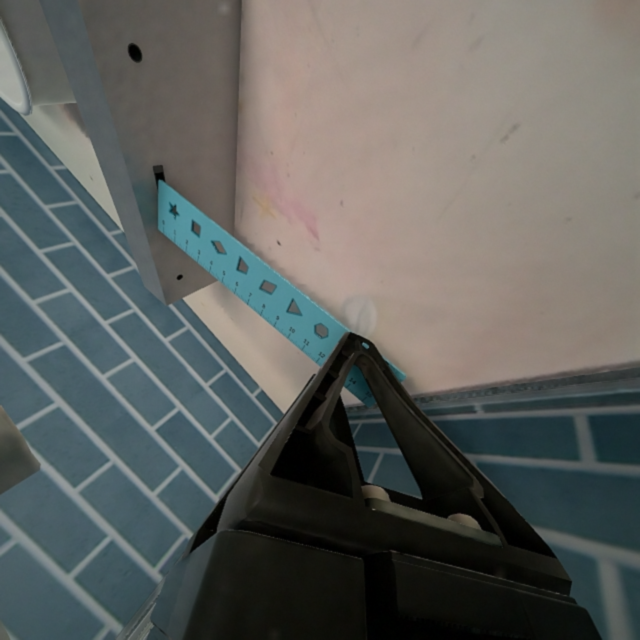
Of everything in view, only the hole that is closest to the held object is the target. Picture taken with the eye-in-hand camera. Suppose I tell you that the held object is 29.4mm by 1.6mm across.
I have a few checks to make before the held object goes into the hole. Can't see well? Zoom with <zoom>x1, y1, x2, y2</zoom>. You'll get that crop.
<zoom>120, 140, 350, 370</zoom>
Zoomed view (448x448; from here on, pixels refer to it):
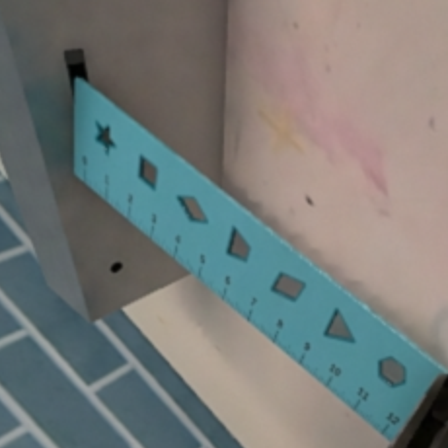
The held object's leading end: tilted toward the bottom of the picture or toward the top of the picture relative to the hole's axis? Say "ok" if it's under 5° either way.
ok
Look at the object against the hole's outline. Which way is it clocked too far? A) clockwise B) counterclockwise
A
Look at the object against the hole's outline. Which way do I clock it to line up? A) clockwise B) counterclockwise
B
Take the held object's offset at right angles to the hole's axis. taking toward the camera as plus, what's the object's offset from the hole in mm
+2.2 mm
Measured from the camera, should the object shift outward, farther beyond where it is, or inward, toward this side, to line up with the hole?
Outward
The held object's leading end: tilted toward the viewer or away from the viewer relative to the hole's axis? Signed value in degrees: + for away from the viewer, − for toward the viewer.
-1
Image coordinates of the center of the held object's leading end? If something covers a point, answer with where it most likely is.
[76, 128]
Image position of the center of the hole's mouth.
[87, 120]
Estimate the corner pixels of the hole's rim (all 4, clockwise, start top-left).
[67, 64], [83, 62], [103, 167], [90, 170]
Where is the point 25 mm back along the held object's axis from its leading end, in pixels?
[135, 176]
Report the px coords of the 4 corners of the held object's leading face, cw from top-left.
[74, 76], [80, 76], [78, 173], [73, 174]
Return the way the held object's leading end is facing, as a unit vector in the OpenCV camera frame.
[-0.77, -0.62, 0.15]
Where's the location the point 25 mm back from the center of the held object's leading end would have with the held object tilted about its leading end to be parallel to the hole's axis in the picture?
[134, 174]
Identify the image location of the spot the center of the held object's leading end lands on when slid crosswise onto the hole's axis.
[90, 123]
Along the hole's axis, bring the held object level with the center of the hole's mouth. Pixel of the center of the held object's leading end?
[73, 125]
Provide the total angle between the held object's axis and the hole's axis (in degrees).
1
